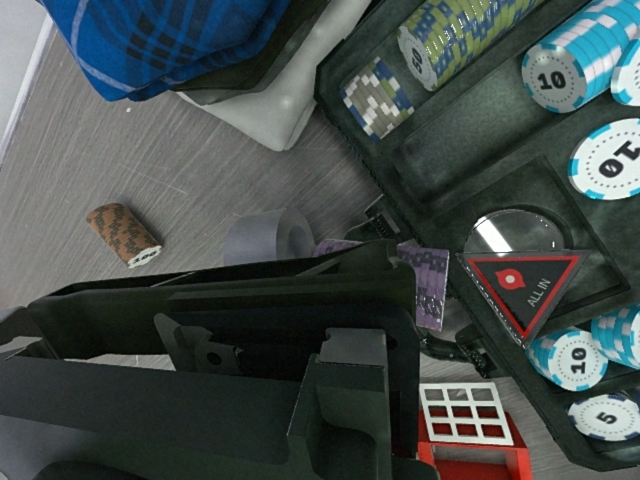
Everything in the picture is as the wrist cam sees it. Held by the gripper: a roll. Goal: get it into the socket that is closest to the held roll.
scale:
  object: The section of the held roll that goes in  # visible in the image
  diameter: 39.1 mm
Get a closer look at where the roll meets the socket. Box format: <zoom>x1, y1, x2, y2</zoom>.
<zoom>230, 120, 480, 370</zoom>
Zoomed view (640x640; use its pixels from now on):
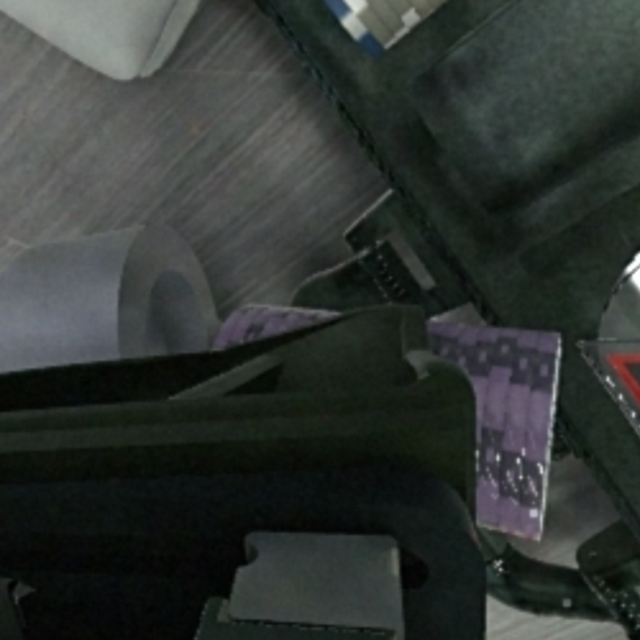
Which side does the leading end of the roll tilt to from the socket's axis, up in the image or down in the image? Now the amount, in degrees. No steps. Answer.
12.9 deg up
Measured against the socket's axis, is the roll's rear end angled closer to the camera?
yes
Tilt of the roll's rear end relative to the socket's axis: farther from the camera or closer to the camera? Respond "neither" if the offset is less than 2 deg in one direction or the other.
closer
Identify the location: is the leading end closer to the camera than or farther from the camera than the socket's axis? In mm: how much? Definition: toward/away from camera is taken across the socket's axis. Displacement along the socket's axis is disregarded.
11 mm closer
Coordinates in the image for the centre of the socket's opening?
[181, 347]
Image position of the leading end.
[244, 383]
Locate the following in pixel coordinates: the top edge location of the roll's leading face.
[251, 303]
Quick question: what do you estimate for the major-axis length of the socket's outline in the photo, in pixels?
159
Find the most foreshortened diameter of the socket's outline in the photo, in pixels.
61
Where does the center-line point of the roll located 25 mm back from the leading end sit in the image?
[341, 399]
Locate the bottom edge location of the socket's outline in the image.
[189, 426]
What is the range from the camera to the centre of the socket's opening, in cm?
16.6 cm
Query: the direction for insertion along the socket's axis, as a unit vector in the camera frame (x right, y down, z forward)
[-0.94, 0.13, 0.30]
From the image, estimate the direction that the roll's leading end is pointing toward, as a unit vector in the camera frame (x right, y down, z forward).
[-0.86, -0.08, 0.50]
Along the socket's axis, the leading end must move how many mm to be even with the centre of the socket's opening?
20 mm
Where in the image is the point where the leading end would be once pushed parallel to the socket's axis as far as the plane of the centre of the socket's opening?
[168, 390]
